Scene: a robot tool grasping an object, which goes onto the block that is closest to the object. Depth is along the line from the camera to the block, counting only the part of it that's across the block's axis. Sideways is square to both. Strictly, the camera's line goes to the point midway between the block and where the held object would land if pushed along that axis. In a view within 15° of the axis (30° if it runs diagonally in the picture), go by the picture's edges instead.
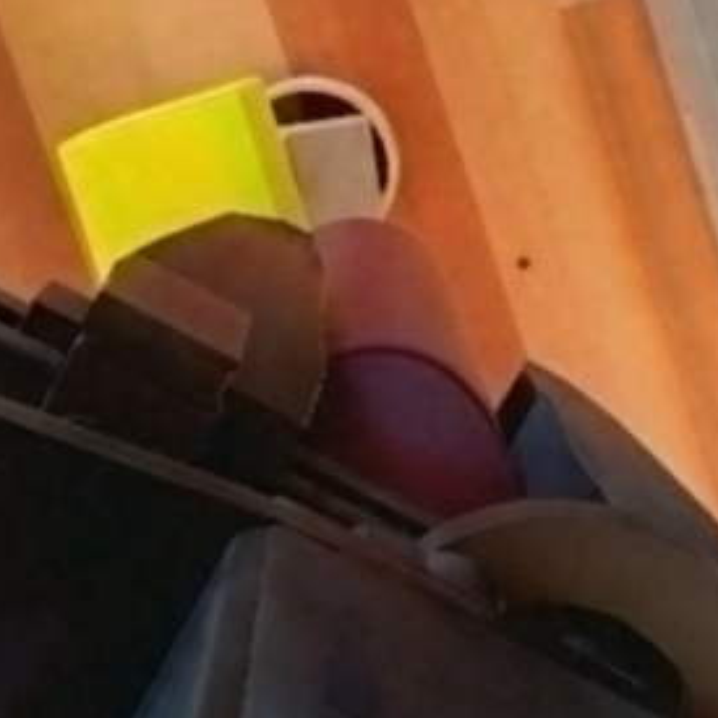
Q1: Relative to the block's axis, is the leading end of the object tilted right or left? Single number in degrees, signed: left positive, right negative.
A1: 3

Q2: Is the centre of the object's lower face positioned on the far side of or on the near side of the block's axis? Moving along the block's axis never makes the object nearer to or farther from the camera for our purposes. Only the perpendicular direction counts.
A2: Near side
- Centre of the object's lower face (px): (358, 307)
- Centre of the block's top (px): (207, 309)
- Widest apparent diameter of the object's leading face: 187 px
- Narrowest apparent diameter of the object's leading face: 181 px
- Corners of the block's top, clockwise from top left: (52, 145), (238, 87), (360, 470), (178, 520)
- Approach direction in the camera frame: [0.08, -0.13, 0.99]
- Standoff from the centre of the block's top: 2.9 mm
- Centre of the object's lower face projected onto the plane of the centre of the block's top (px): (359, 302)
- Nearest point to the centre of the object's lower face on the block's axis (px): (204, 314)
